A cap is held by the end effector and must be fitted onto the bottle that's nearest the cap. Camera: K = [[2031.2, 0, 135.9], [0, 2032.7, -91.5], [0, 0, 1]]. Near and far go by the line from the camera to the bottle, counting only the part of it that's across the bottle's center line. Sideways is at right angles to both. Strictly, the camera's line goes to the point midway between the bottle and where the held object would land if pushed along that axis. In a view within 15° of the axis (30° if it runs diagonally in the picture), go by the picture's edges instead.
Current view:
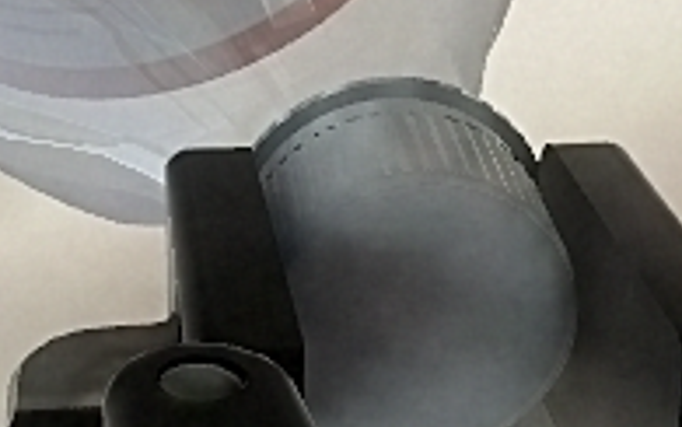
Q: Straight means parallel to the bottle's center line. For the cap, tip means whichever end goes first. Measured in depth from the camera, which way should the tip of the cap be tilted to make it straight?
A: Toward the camera
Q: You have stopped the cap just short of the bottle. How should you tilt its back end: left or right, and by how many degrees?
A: Right, 6°
